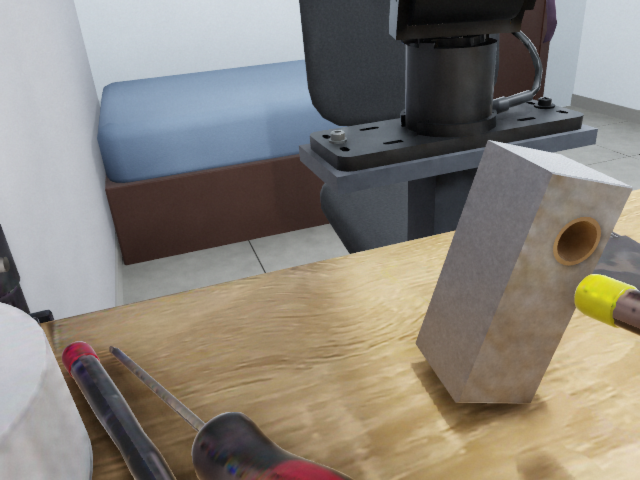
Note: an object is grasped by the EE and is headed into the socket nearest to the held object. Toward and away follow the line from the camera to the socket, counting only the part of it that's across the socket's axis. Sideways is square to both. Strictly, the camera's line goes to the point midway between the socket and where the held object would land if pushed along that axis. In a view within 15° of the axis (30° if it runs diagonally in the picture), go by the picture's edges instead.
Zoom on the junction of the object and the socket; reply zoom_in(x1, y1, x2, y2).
zoom_in(480, 170, 640, 330)
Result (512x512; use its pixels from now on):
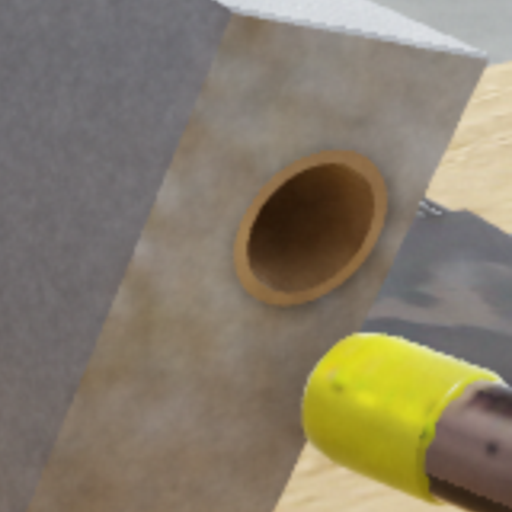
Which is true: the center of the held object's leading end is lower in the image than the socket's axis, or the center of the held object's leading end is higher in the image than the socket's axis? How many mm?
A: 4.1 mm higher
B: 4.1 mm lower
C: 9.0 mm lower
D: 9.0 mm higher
C
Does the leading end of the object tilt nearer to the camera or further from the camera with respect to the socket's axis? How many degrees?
nearer, 6°
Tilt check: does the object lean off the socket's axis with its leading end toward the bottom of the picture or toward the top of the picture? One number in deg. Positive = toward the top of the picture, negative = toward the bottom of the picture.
-14
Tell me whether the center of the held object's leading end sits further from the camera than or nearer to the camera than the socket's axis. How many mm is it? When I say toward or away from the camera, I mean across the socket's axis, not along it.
nearer, 0.5 mm
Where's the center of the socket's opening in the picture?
(310, 229)
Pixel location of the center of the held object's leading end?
(335, 389)
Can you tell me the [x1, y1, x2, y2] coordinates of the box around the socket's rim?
[247, 163, 373, 293]
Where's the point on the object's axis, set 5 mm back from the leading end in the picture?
(394, 412)
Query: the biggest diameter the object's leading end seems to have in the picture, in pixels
130 px
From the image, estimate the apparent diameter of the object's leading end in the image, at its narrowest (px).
77 px
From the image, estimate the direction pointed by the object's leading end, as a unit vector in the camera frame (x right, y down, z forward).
[-0.46, -0.26, 0.85]
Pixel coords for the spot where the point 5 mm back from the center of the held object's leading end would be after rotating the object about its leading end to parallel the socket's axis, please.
(381, 423)
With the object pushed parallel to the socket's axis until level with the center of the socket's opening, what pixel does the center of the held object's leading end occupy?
(234, 313)
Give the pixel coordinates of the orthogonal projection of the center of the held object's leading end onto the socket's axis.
(419, 298)
